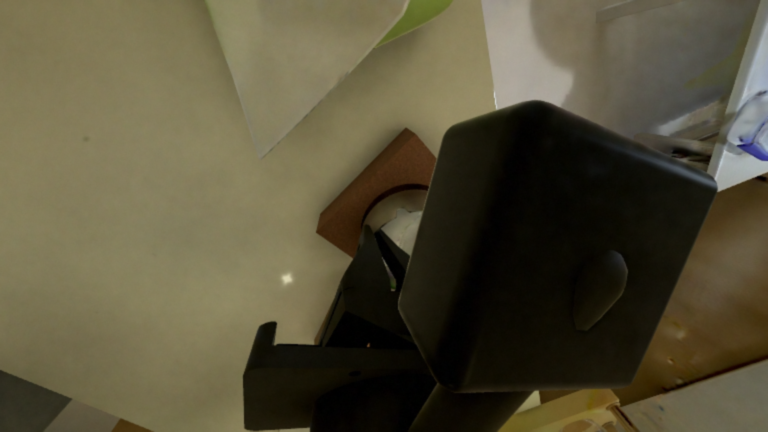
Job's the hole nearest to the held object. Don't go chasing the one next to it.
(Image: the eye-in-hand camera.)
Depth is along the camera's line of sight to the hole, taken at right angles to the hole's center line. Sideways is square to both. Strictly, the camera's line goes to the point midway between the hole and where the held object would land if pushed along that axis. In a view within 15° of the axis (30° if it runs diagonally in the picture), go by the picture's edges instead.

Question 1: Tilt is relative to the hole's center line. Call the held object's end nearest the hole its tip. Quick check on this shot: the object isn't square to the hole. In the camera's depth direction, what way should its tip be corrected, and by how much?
Away from the camera, 5.1°
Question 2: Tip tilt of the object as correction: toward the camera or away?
As correction, the tip should be tilted 5.1° away from the camera.
